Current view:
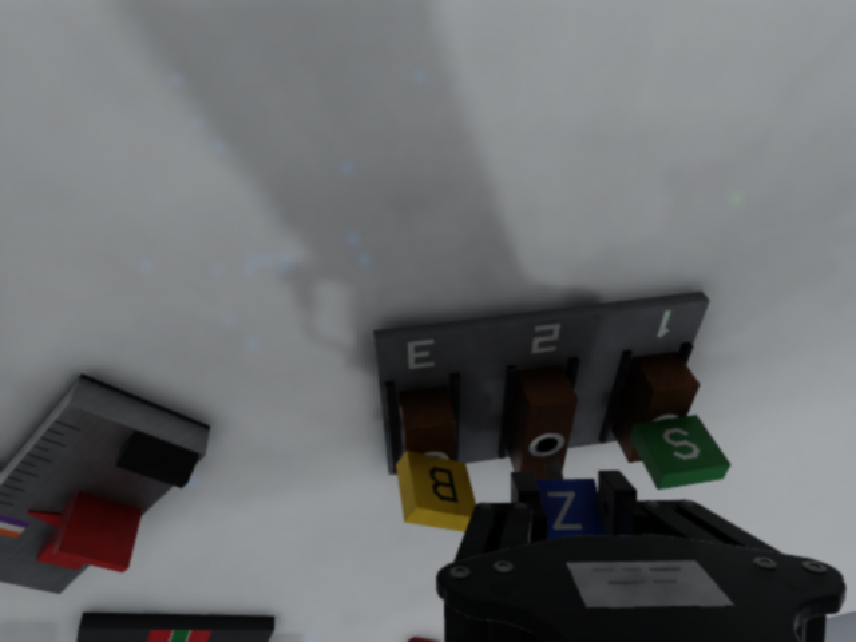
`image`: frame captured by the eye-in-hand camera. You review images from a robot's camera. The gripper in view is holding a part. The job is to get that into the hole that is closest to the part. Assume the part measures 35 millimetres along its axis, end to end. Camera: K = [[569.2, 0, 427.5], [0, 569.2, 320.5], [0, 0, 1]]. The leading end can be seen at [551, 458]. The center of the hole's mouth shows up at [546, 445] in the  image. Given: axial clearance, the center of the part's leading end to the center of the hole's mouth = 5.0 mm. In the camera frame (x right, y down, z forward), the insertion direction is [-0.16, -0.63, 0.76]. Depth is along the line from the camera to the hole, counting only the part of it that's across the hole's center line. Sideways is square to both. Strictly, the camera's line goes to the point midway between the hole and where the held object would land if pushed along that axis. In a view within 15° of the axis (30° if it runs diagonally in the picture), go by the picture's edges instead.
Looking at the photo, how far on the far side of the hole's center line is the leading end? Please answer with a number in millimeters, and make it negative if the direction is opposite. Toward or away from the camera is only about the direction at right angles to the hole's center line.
2.1
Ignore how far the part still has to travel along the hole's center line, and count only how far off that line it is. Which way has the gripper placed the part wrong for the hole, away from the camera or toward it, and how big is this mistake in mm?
Away from the camera, 2.1 mm.
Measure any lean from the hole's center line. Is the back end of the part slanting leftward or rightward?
It slants leftward.
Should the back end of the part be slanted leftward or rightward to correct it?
It should be slanted rightward.
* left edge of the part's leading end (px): [544, 460]
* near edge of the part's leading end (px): [550, 455]
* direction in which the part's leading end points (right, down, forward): [-0.01, -0.71, 0.71]
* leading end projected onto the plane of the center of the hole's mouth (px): [547, 448]
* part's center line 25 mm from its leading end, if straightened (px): [575, 517]
